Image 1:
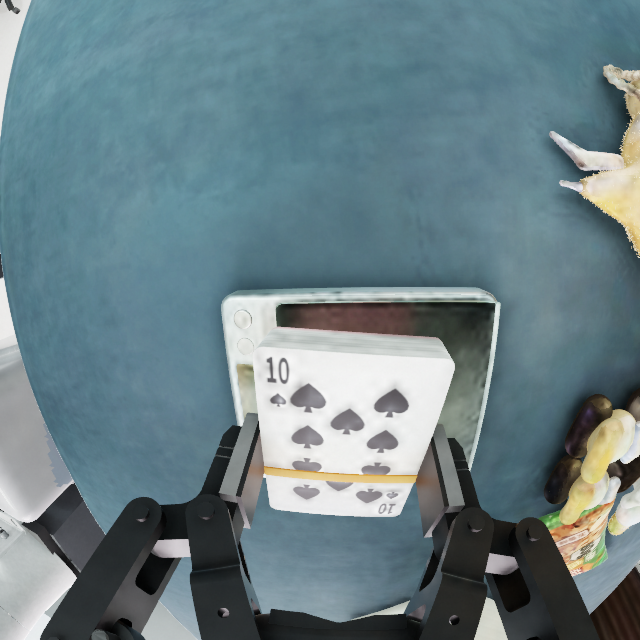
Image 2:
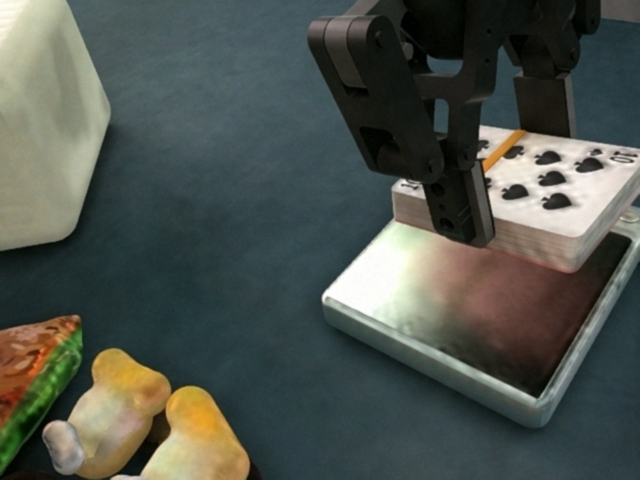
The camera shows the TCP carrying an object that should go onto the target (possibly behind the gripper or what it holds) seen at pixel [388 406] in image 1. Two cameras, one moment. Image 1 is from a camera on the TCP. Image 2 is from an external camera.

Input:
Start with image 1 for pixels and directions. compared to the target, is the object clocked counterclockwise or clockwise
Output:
clockwise

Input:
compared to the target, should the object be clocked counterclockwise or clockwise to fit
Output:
counterclockwise

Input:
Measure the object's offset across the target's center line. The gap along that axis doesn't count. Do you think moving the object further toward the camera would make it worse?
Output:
Yes

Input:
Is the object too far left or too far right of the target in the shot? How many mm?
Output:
Left, 18 mm

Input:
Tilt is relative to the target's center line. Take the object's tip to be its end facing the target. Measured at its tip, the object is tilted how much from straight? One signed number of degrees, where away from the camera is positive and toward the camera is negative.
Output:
-11°

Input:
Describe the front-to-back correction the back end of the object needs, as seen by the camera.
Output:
Leaning toward the camera
